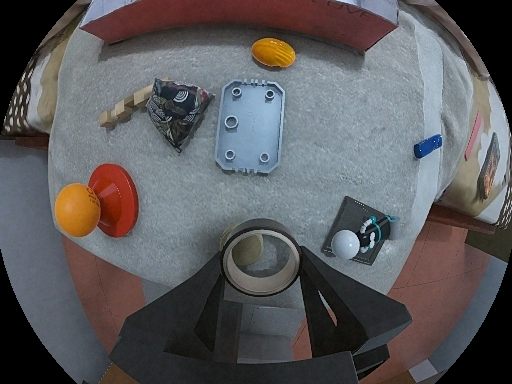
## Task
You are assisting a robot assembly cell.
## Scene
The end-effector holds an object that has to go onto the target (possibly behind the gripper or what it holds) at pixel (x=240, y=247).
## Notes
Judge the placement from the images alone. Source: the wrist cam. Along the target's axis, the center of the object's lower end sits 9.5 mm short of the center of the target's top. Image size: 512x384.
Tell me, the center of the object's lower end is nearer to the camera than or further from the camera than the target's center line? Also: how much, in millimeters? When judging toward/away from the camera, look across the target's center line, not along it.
1.8 mm nearer
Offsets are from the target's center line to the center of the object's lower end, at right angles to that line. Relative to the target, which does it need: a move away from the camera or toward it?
away
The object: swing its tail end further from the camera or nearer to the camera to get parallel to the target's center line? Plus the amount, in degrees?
1 degree further
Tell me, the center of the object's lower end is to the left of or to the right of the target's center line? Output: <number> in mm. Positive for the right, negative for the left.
14.0
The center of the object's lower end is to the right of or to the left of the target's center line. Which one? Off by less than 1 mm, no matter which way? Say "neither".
right
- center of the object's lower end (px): (260, 253)
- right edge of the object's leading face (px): (296, 254)
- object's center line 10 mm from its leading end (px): (261, 260)
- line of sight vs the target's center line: 26 degrees
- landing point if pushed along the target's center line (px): (260, 247)
